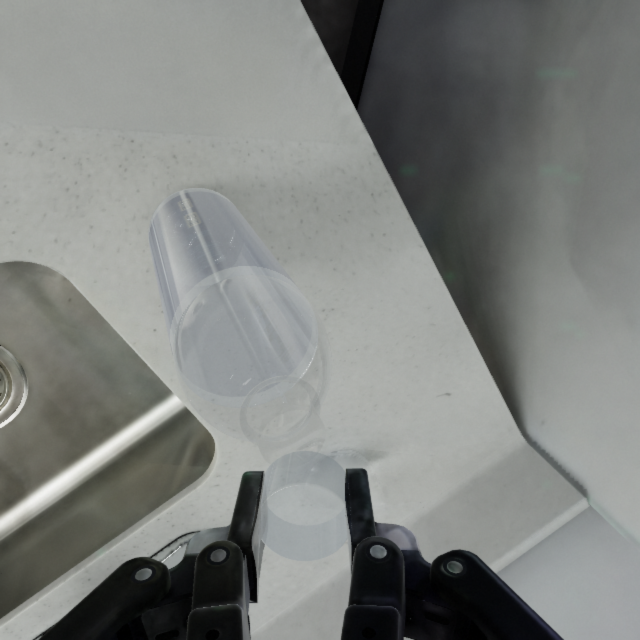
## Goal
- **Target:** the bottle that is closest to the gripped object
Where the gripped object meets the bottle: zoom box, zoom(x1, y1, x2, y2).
zoom(190, 350, 410, 570)
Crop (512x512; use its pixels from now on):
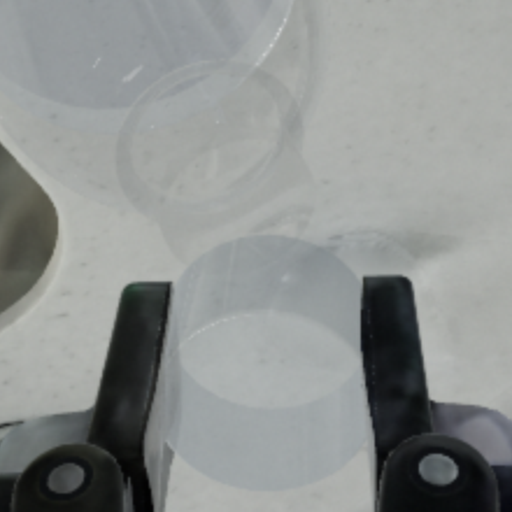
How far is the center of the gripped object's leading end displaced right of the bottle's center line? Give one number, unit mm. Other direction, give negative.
-3.1
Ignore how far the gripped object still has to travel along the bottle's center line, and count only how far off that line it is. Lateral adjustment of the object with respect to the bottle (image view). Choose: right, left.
Right
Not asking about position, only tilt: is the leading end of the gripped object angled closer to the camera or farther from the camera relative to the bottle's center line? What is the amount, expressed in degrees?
10 degrees farther
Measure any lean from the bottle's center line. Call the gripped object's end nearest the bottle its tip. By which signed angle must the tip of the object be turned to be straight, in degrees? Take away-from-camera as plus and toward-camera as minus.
-10°
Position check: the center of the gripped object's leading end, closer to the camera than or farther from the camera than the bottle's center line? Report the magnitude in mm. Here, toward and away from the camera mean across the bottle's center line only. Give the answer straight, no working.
0.2 mm farther
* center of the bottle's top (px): (212, 150)
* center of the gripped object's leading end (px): (269, 323)
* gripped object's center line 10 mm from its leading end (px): (266, 368)
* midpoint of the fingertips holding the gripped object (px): (268, 327)
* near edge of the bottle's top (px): (178, 75)
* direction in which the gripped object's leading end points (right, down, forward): [0.02, -0.35, 0.94]
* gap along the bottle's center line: 44.1 mm
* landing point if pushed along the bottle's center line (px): (196, 159)
